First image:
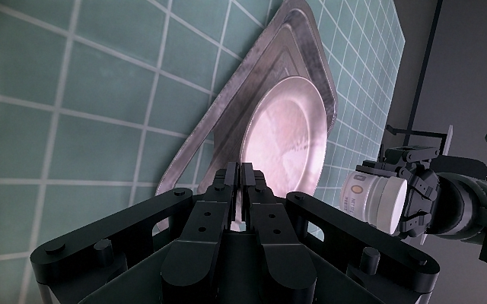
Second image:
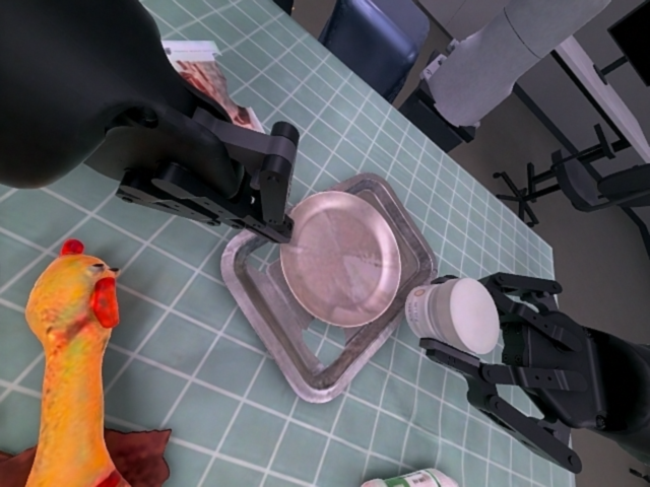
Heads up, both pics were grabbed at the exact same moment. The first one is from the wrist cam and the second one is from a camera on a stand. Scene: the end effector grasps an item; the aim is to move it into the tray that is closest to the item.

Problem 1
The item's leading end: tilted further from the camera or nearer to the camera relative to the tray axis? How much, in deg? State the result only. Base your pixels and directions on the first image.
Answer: Nearer, 1°
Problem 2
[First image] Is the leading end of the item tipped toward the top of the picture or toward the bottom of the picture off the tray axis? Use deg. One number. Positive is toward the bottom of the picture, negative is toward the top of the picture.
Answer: 1
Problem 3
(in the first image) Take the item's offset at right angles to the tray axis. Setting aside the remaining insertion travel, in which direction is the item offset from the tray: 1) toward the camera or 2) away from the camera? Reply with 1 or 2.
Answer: 1
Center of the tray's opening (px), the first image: (278, 144)
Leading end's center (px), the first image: (281, 155)
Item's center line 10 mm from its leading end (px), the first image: (290, 157)
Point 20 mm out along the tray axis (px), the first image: (295, 147)
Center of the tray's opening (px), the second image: (353, 262)
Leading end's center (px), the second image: (342, 256)
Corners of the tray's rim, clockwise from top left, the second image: (222, 253), (374, 174), (436, 268), (319, 401)
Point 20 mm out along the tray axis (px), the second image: (362, 259)
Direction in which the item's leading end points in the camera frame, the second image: [-0.42, 0.27, 0.87]
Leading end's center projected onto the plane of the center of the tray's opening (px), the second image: (333, 259)
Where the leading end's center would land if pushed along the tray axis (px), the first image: (263, 151)
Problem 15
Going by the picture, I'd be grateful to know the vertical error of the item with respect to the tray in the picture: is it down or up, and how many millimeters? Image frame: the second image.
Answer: Up, 11 mm
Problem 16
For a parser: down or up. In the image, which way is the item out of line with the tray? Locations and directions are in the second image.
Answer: up
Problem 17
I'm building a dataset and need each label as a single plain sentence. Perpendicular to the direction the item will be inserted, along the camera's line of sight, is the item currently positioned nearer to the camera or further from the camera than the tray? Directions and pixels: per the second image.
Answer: It is positioned nearer to the camera.
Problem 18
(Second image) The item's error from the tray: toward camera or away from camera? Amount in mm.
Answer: Toward camera, 24 mm.
